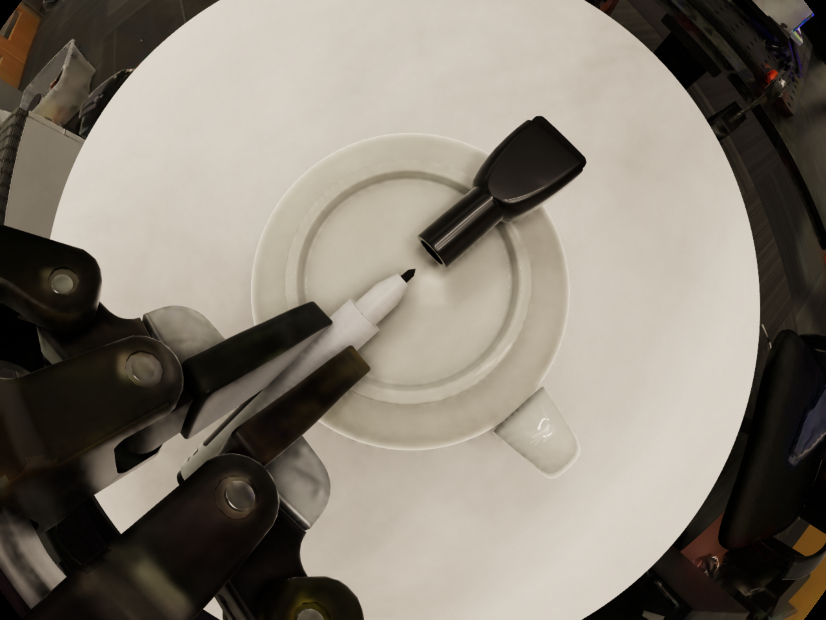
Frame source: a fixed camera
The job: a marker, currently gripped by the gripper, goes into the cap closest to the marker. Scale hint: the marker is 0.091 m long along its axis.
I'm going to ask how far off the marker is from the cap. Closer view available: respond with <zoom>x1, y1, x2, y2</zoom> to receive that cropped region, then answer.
<zoom>280, 190, 450, 360</zoom>
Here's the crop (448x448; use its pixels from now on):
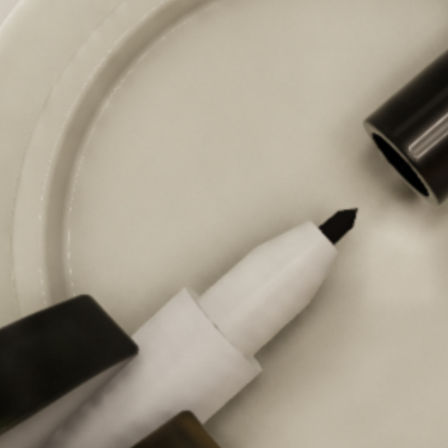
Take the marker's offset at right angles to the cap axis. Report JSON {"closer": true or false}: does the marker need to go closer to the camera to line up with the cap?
{"closer": true}
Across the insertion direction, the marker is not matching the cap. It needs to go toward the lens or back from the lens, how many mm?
Toward the lens, 2 mm.
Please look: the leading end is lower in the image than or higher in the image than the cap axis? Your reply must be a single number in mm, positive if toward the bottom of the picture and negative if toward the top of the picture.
0
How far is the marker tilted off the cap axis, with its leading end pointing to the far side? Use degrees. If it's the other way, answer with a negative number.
1
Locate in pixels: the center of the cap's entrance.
(400, 164)
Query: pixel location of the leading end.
(358, 207)
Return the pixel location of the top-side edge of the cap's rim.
(371, 132)
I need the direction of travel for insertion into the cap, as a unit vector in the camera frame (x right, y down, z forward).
[0.75, -0.67, 0.00]
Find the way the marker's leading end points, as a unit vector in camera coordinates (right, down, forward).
[0.74, -0.67, 0.02]
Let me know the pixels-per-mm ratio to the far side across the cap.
1.8
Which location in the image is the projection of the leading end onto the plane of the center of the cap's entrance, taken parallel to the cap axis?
(400, 170)
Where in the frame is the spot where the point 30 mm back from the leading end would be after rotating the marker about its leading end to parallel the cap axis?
(111, 430)
